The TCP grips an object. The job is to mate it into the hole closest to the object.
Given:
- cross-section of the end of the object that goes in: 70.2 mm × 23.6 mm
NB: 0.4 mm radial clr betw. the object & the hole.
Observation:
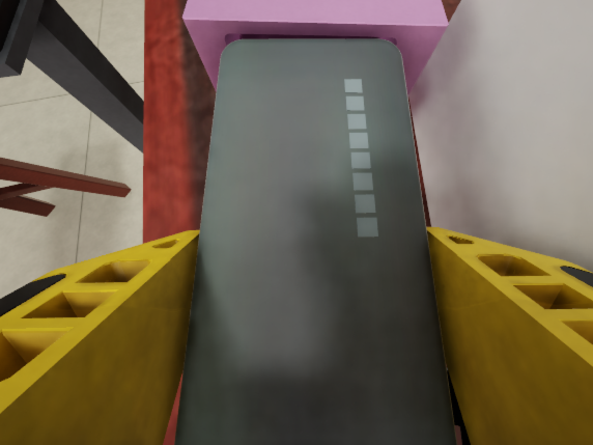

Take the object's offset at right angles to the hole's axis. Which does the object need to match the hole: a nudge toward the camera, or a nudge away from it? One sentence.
It needs a nudge away from the camera.
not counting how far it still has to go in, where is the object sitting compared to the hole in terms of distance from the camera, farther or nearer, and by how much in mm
nearer, 3.2 mm
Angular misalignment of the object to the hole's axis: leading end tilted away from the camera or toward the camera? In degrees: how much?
toward, 7 degrees
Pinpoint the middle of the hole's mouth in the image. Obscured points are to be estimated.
x=311, y=57
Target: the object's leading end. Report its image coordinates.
x=311, y=54
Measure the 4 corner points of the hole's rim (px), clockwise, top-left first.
x=222, y=32, x=399, y=37, x=383, y=77, x=235, y=74
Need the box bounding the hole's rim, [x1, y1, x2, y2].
[222, 32, 399, 77]
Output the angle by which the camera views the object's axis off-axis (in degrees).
52 degrees
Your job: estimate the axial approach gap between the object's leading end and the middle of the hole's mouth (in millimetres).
1.7 mm
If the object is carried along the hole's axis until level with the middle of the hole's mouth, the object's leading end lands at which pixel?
x=311, y=52
